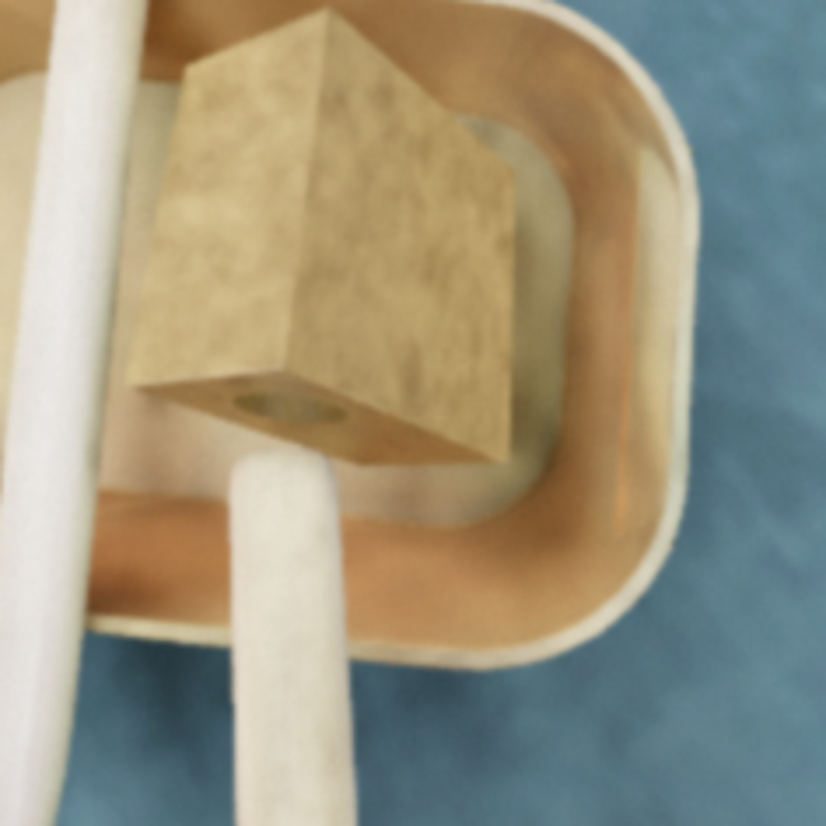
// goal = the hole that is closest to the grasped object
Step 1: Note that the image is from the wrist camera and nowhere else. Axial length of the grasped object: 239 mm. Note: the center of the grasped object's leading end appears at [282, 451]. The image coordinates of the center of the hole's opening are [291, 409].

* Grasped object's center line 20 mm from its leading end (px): [286, 599]
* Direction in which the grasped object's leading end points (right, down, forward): [-0.04, -0.92, 0.39]
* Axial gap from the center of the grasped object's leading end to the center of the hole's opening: 6.3 mm
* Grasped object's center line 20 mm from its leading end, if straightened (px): [264, 598]
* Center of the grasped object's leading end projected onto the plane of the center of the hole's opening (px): [287, 409]
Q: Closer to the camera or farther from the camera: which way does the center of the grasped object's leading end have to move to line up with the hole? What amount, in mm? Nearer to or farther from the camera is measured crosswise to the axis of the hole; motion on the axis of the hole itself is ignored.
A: Hard to tell from this view: probably between 4.0 mm closer and 7.0 mm farther. I'd look again from closer, or from another side.
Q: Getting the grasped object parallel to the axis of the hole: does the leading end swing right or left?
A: Right
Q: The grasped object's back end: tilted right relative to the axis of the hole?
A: Yes
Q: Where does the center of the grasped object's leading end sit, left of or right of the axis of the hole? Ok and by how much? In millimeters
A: 0.5 mm left
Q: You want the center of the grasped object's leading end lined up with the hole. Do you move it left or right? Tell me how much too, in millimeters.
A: 0.5 mm right
